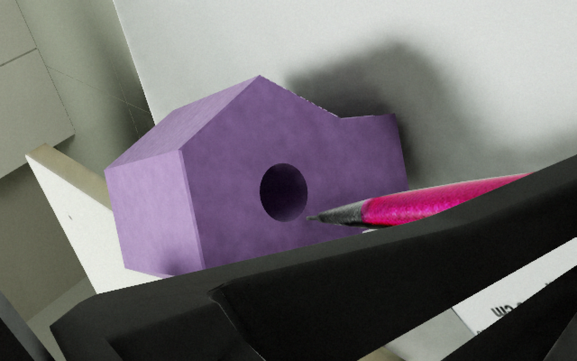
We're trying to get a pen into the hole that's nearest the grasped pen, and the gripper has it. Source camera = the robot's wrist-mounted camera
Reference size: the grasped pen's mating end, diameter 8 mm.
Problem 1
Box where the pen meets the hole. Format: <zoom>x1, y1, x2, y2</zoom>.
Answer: <zoom>220, 130, 440, 350</zoom>
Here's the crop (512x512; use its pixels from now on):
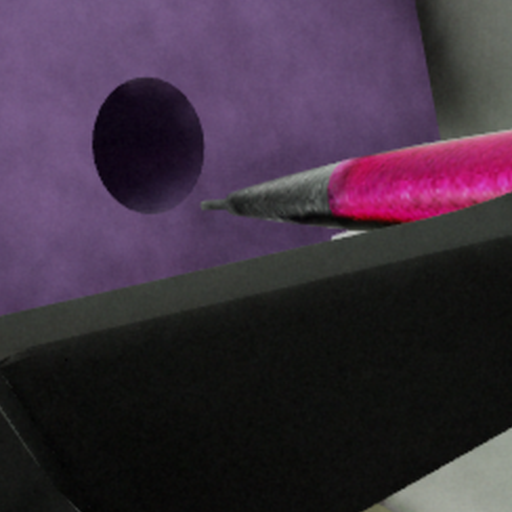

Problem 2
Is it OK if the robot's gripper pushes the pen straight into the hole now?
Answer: Not yet. Move the pen 0.0063 m toward the top of the picture and 0.0056 m toward the viewer. Then push it straight in.
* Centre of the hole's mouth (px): (150, 145)
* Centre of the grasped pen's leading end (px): (204, 205)
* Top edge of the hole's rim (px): (145, 76)
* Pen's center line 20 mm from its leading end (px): (346, 195)
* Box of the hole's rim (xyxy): [92, 77, 204, 214]
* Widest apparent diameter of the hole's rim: 137 px
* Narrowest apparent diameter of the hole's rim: 111 px
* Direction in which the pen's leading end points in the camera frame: [-0.60, 0.10, 0.79]
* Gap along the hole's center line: 0.0008 m
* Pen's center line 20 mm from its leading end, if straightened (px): (342, 201)
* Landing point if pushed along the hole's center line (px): (199, 205)
